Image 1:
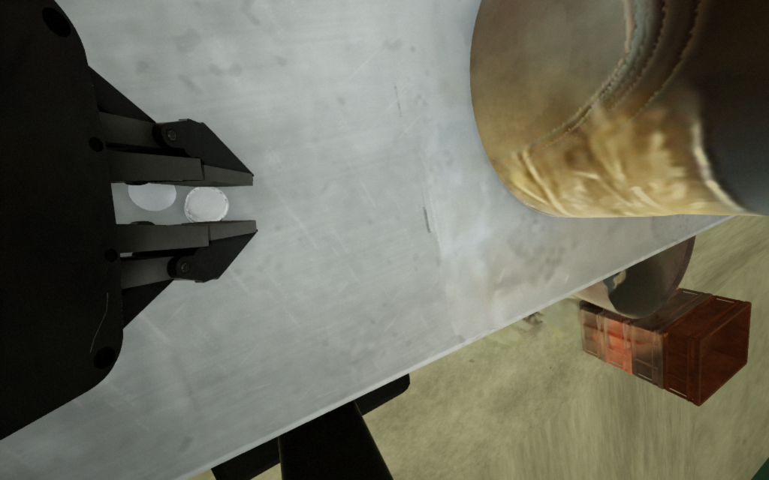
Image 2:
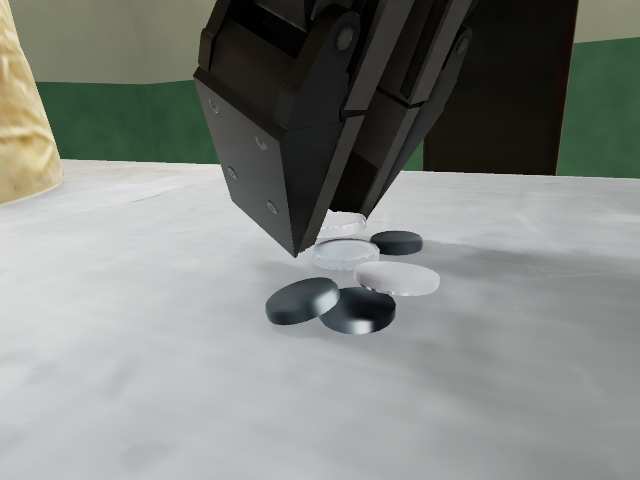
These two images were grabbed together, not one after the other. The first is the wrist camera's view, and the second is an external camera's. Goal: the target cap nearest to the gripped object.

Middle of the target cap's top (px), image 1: [205, 209]
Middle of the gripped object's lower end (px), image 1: [208, 204]
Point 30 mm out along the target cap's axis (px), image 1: [195, 211]
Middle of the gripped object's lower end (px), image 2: [331, 228]
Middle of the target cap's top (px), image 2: [344, 248]
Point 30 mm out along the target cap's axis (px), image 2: [341, 138]
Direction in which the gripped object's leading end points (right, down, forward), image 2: [0.09, 0.96, 0.27]
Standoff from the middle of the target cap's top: 0.0061 m
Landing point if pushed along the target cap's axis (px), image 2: [332, 249]
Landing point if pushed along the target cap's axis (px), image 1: [209, 204]
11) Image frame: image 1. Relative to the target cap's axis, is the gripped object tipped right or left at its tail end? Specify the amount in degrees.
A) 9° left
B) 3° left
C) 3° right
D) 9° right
C
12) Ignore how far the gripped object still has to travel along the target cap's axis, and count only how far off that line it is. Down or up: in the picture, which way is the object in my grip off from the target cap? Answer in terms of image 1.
up
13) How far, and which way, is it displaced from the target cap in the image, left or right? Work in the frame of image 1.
2.3 mm right
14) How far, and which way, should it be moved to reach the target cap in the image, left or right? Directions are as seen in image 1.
2.3 mm left
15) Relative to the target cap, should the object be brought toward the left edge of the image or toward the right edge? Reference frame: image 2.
It should be brought toward the right edge.
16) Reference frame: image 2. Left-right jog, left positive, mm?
-3.5 mm
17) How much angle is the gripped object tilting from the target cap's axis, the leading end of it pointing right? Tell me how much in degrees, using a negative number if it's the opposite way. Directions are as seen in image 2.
2
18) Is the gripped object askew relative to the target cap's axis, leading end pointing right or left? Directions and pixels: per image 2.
Right
